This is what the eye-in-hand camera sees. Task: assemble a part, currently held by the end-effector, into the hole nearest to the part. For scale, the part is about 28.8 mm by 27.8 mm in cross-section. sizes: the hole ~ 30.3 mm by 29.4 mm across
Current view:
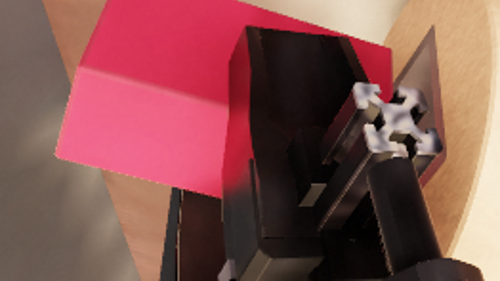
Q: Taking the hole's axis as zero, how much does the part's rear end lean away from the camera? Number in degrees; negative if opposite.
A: 0
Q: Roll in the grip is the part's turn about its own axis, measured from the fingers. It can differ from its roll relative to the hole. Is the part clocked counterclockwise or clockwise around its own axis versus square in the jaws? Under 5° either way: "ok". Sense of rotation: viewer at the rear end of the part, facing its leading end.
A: ok
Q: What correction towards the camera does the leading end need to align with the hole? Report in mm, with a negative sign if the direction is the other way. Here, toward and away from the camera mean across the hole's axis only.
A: +7.7
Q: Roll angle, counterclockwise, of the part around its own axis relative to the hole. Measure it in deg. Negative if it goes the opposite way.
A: -2
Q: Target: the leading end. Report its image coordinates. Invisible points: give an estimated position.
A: (367, 137)
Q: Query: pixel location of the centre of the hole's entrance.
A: (399, 139)
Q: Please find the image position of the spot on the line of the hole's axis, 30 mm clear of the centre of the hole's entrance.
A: (263, 96)
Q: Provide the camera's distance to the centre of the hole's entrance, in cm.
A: 15.3 cm
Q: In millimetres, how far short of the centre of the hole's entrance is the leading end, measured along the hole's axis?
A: 4.2 mm
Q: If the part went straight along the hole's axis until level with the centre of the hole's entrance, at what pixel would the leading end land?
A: (385, 142)
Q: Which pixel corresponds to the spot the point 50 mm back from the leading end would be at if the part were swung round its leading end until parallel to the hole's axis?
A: (141, 66)
